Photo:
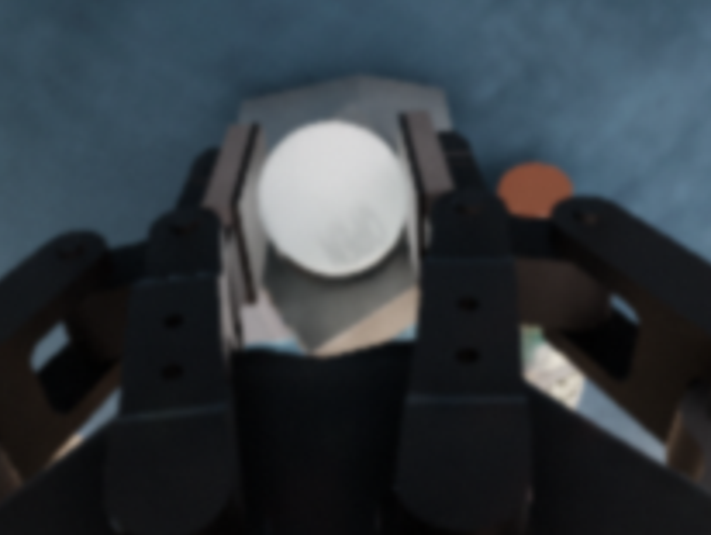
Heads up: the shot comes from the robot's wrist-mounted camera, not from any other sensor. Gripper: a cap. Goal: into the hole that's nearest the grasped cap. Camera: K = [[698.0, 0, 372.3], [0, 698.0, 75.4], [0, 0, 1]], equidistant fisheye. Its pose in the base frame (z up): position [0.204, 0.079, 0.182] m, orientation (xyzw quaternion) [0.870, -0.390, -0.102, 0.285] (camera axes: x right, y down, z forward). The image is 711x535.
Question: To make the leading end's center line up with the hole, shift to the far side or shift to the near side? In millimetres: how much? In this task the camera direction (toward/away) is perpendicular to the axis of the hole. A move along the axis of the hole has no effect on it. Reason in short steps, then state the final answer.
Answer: Leading end at [336, 205], hole at [340, 223]
Gap along the axis ≈ 7.4 mm
Pushed straight in, it lands at [341, 222]
Its miss has a component of 0.9 px to the far side
Scale that way ≈ 3.73 px/mm
Offset = 0.9 / 3.73 = 0.2 mm
Answer: near side, 0.2 mm
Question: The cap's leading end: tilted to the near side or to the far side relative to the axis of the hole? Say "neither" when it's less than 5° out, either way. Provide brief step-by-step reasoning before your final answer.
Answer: Leading end at [336, 205]
10 mm back along its center line: [333, 198]
If it were straight, that would be at [329, 180]
The difference has a component of 16.0 px to the near side
At about 4.0 px/mm, that's 16.0 / 4.0 = 4.0 mm
Its rear end leans asin(4.0 / 10) = 24° that way, so its leading end points to the far side
Answer: far side
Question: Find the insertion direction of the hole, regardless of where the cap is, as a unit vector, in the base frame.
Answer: [-0.64, -0.74, -0.22]
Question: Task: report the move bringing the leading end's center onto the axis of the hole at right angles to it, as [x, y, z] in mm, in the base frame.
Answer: [-0.2, 0.1, 0.3]
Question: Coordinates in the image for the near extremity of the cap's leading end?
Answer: [356, 272]
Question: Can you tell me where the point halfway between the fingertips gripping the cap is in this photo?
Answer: [332, 170]
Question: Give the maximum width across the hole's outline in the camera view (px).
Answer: 137 px
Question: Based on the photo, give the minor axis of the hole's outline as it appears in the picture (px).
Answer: 117 px
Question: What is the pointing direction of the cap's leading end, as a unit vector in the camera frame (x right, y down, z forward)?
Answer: [0.01, 0.32, 0.95]
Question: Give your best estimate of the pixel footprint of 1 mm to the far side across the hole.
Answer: 3.7
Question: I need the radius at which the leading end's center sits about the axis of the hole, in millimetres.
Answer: 0.3 mm
